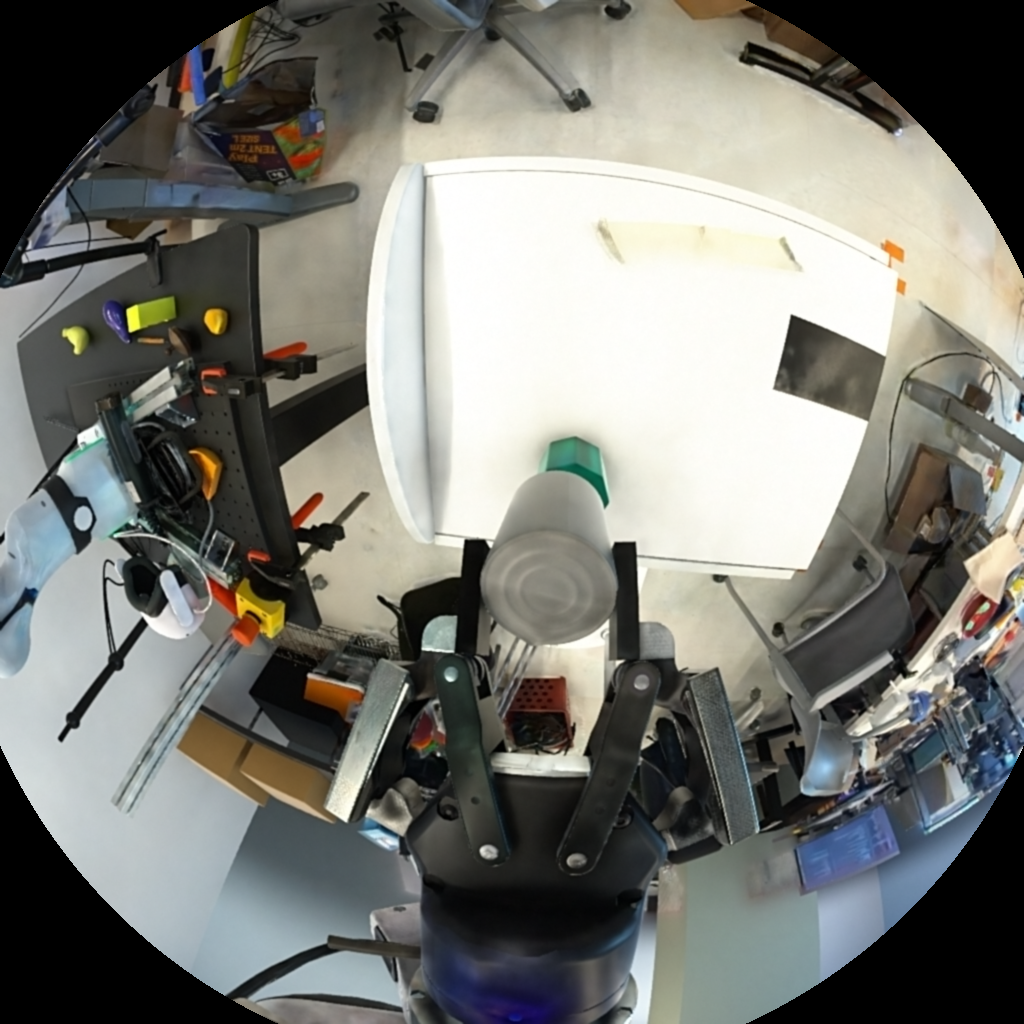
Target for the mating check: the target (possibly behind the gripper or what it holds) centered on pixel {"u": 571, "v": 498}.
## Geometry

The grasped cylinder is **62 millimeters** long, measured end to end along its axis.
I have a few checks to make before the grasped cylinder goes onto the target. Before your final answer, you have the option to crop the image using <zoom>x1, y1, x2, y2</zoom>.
<zoom>380, 380, 710, 710</zoom>
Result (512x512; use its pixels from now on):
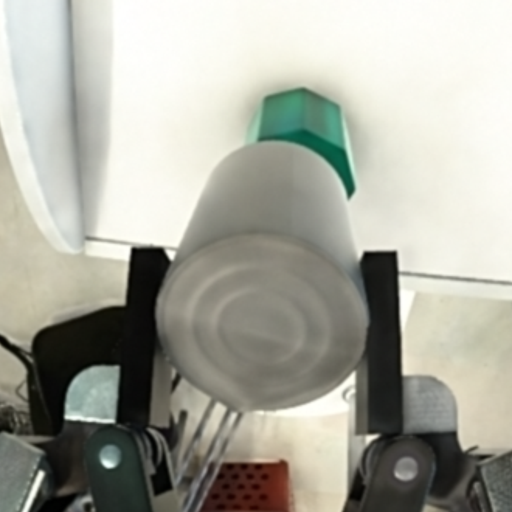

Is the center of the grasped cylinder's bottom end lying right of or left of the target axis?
Left

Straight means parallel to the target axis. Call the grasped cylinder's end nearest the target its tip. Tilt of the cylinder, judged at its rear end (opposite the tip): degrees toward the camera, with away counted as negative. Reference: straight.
9°

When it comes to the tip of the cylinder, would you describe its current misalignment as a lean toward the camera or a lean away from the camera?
Away

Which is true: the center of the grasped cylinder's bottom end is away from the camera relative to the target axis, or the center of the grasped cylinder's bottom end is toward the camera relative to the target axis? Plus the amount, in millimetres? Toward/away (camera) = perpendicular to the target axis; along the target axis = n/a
Toward, 8 mm

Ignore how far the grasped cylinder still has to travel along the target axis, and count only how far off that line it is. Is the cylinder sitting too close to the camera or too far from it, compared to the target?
Too close
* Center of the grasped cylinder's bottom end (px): [273, 210]
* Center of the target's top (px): [296, 184]
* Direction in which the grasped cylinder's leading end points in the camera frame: [0.14, -0.38, 0.91]
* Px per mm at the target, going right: 2.9
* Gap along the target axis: 31 mm
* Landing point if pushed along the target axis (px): [278, 161]
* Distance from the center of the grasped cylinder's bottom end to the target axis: 11 mm
